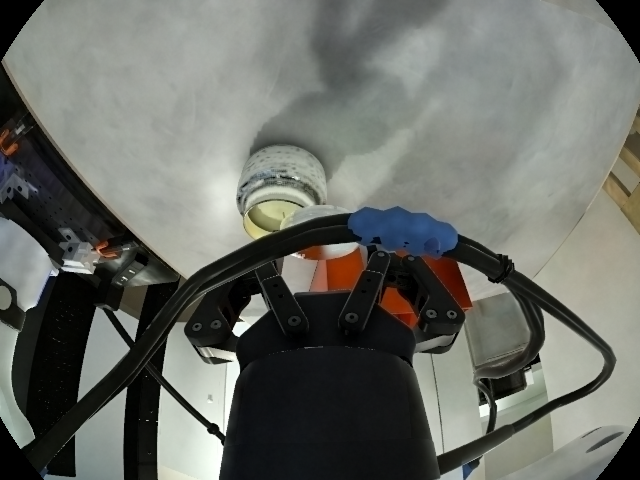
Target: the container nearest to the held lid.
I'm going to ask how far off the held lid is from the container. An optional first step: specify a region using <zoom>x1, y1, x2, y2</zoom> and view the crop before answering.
<zoom>190, 70, 490, 370</zoom>
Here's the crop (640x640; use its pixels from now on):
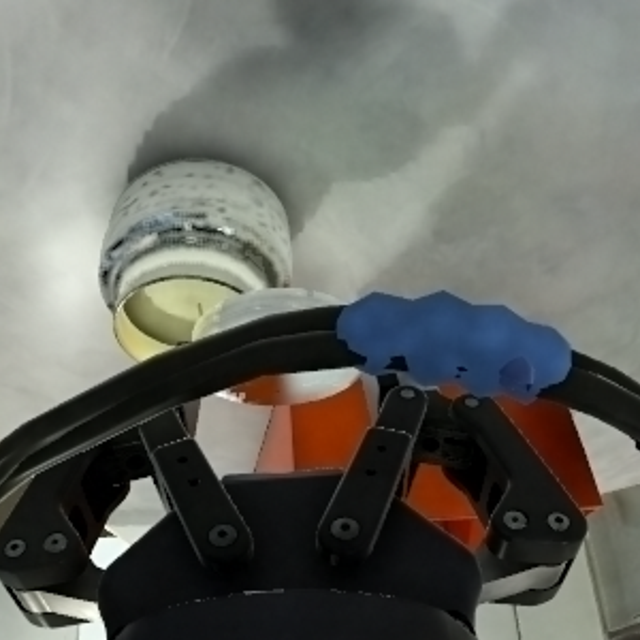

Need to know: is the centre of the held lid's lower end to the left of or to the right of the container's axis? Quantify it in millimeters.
right, 33 mm

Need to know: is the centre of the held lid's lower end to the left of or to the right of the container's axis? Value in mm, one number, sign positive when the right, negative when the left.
33

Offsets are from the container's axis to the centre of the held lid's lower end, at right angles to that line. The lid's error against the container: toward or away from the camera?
Toward

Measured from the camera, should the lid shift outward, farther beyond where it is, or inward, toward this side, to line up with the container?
Outward

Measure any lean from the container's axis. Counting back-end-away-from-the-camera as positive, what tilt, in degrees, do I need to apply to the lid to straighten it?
-8 degrees

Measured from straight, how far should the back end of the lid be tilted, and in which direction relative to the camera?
8°, toward the camera

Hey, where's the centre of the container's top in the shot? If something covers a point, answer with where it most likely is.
x=189, y=333

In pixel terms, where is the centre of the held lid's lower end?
x=278, y=339

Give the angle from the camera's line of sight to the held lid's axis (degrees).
58 degrees

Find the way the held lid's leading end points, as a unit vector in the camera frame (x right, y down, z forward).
[-0.04, -0.87, 0.49]

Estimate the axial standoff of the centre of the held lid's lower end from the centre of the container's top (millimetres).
5 mm

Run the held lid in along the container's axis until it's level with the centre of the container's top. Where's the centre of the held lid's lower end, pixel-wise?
x=278, y=329
